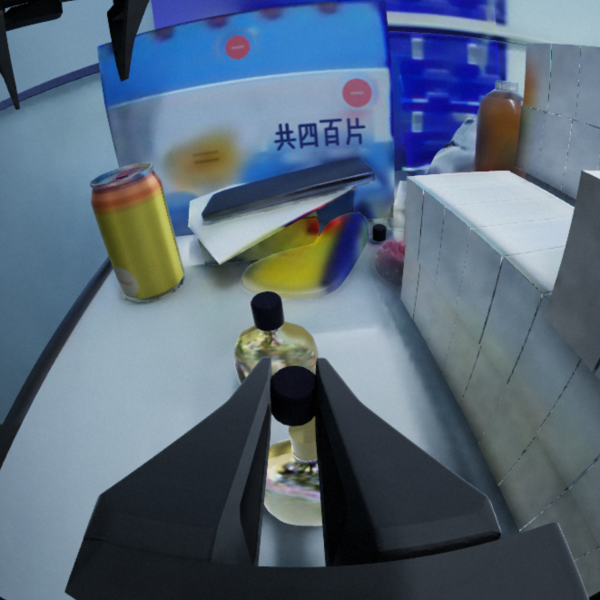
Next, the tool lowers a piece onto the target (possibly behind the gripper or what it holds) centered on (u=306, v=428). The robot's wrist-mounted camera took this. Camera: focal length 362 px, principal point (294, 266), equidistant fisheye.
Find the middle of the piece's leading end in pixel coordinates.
(293, 408)

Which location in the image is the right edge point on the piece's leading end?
(316, 406)

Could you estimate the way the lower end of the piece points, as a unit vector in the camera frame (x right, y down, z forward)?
[-0.01, 0.86, 0.51]

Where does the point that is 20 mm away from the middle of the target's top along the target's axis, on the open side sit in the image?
(300, 390)

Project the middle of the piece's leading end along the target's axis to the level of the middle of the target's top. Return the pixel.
(295, 415)

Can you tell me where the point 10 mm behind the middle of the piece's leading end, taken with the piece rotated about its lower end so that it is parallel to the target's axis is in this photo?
(290, 389)

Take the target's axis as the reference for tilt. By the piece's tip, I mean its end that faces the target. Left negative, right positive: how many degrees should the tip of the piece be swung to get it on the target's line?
6°

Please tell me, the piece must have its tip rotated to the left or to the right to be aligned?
To the right.

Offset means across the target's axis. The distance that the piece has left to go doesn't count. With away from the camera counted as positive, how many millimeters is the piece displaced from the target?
6.2 mm

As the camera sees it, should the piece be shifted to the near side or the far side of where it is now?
the near side

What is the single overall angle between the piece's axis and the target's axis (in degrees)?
6°
